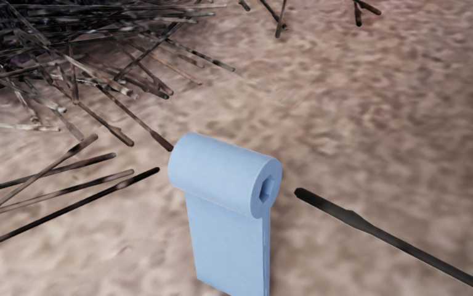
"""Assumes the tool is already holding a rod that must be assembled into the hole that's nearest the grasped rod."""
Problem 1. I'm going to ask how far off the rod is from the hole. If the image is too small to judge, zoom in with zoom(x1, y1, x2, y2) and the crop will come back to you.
zoom(210, 96, 410, 296)
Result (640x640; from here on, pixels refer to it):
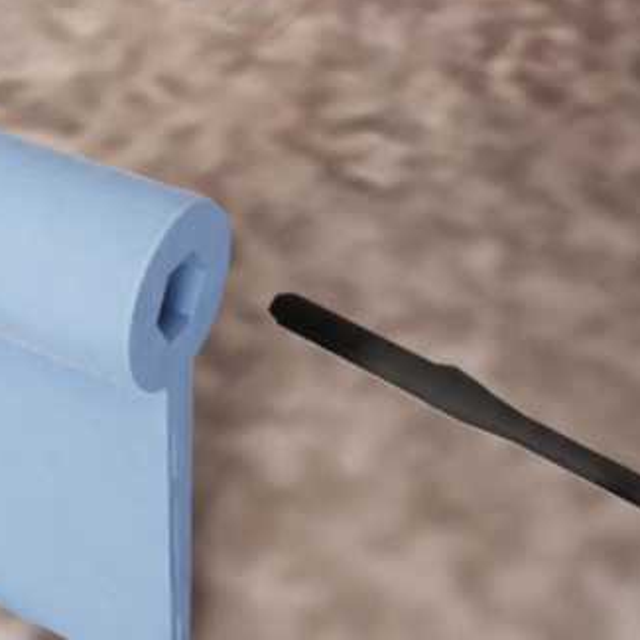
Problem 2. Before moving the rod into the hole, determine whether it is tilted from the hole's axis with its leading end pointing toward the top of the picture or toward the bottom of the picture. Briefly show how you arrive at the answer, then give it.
Leading end at (273, 302)
30 mm back along its center line: (569, 456)
If it were straight, that would be at (583, 411)
The difference has a component of 47.4 px toward the bottom of the picture
At about 11.43 px/mm, that's 47.4 / 11.43 = 4.1 mm
Its tail end leans asin(4.1 / 30) = 8° that way, so its leading end points toward the top of the picture
Answer: Up
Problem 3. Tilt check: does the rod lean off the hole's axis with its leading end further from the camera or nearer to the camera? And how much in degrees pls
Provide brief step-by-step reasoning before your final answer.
If it were straight, the rod would be seen about 70° from end-on
It's seen about 79° from end-on
Its tail end leans 79 - 70 = 9° further from the camera, so its leading end points nearer to the camera
Answer: Nearer, 9°
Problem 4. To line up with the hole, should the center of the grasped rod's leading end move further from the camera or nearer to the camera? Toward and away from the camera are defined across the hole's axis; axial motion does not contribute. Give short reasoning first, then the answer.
Leading end at (273, 302), hole at (181, 297)
Gap along the axis ≈ 10.3 mm
Pushed straight in, it lands at (180, 269)
Its miss has a component of 10.4 px nearer to the camera
Scale that way ≈ 4.07 px/mm
Offset = 10.4 / 4.07 = 2.6 mm
Answer: Further
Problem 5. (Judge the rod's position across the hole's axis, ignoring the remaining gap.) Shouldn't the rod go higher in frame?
No
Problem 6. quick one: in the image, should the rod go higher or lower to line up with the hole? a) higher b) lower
b
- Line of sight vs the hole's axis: 66°
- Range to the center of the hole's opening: 16.0 cm
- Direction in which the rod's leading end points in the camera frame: [-0.84, -0.43, 0.33]
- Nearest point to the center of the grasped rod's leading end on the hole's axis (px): (273, 330)
